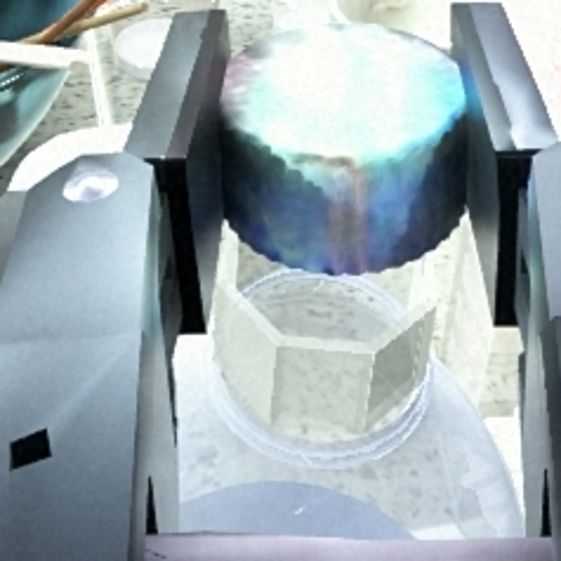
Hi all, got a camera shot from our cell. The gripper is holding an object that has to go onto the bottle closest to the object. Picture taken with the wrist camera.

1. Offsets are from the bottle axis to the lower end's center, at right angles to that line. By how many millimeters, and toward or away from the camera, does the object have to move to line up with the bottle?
10.2 mm toward the camera.

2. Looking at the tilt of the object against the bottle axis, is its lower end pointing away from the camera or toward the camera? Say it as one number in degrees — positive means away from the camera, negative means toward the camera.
-1

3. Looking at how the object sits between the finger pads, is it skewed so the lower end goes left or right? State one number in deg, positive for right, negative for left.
-1

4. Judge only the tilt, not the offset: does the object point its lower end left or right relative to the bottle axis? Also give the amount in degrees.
Right, 6°

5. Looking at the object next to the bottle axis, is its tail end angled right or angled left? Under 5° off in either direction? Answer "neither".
Left

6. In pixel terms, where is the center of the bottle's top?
(328, 258)

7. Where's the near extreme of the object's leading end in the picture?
(332, 278)

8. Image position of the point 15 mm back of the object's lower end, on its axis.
(340, 86)

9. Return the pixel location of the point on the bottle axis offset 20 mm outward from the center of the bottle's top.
(343, 125)

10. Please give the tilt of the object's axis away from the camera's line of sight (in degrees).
52°

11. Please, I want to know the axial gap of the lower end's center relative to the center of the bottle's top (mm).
3.4 mm

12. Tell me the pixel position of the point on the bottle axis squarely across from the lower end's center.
(331, 237)

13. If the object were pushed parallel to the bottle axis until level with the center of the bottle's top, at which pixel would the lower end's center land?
(340, 203)
